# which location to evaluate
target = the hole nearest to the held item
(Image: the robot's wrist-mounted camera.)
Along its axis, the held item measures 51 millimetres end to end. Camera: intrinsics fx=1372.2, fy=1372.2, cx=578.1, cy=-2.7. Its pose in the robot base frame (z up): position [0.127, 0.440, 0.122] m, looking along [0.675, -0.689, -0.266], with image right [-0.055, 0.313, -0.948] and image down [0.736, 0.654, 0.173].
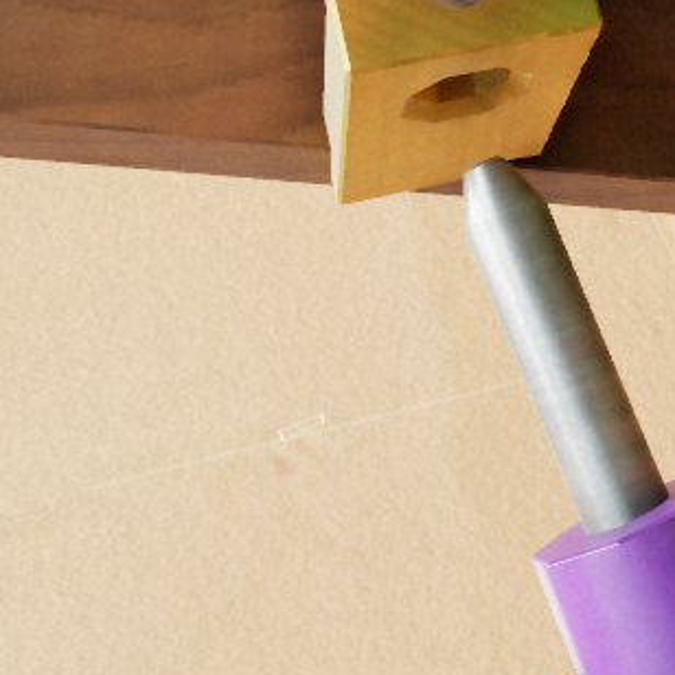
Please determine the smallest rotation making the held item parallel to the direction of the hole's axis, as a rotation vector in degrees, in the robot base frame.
[9, -4, 8]
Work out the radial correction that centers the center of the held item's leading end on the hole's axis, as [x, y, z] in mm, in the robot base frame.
[-6.4, 2.7, 1.3]
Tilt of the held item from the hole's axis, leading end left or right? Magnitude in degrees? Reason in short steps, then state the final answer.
Leading end at (482, 162)
30 mm back along its center line: (658, 588)
If it were straight, that would be at (601, 622)
The difference has a component of 65.5 px right
At about 15.94 px/mm, that's 65.5 / 15.94 = 4.1 mm
Its rear end leans asin(4.1 / 30) = 8° that way, so its leading end points left
So: left, 8°
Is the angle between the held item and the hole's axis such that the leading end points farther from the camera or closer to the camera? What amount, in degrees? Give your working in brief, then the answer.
If it were straight, the held item would be seen about 74° from end-on
It's seen about 84° from end-on
Its rear end leans 84 - 74 = 10° farther from the camera, so its leading end points closer to the camera
So: closer, 10°
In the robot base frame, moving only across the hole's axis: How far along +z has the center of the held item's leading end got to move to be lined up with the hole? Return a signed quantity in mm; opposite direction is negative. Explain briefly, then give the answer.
Move right ≈ 0.0 mm, along [-0.17, 0.07, -0.98]
Move farther from the camera ≈ -7.0 mm, along [0.90, -0.39, -0.19]
z: 0.0 × -0.98 + -7.0 × -0.19 = 1.3 mm
So: +1.3
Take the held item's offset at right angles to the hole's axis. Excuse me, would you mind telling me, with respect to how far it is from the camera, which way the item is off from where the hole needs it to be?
Too far from the camera
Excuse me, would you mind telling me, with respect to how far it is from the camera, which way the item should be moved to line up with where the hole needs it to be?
Nearer the camera
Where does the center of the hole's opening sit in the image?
(466, 95)
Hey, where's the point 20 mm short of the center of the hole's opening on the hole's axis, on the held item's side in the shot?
(545, 403)
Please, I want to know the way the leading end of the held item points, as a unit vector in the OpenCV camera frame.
[-0.39, -0.90, 0.18]
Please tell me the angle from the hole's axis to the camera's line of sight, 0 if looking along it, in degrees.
71°
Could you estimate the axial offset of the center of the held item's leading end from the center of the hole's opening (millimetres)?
2.6 mm
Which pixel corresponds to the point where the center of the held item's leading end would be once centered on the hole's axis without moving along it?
(475, 132)
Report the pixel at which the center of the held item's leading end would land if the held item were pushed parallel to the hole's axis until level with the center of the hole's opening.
(473, 126)
